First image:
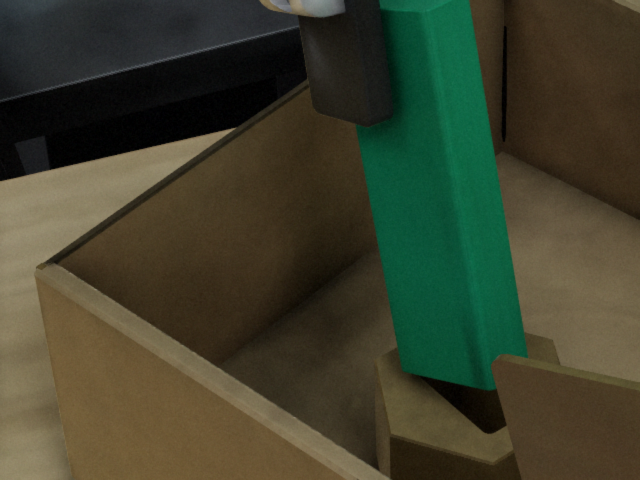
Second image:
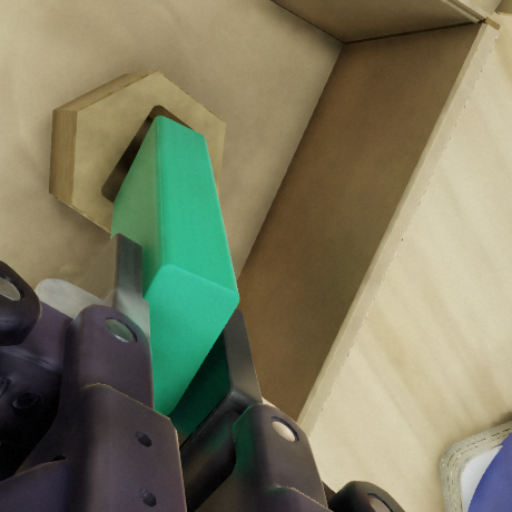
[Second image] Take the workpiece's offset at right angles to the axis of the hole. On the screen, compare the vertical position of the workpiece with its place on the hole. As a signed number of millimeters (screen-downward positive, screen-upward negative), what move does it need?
-1.6 mm

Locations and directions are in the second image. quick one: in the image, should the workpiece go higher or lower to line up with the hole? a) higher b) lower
a

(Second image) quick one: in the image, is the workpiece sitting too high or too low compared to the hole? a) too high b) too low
b

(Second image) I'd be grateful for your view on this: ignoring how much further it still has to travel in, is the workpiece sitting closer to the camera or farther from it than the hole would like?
farther

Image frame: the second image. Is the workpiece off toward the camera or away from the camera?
away from the camera

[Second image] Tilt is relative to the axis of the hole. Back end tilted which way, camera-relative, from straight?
Toward the camera.

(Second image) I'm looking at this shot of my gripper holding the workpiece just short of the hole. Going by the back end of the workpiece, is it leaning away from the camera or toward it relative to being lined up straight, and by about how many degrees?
Toward the camera, 13°

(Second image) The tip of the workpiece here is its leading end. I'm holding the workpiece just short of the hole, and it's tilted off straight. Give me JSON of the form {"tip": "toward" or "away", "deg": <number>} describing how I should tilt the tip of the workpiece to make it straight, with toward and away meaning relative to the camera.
{"tip": "toward", "deg": 13}

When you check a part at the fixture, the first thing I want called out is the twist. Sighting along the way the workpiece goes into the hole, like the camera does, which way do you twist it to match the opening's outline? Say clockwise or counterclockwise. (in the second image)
clockwise

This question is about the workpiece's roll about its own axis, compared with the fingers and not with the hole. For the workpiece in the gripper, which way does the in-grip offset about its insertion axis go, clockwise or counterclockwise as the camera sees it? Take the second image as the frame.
counterclockwise

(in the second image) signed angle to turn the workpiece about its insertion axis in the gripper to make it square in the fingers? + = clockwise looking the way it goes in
+10°

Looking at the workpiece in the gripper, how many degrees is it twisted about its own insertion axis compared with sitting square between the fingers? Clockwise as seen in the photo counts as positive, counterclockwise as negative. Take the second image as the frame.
-10°

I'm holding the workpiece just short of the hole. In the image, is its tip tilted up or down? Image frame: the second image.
Up

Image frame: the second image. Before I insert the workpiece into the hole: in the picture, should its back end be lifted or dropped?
Lifted
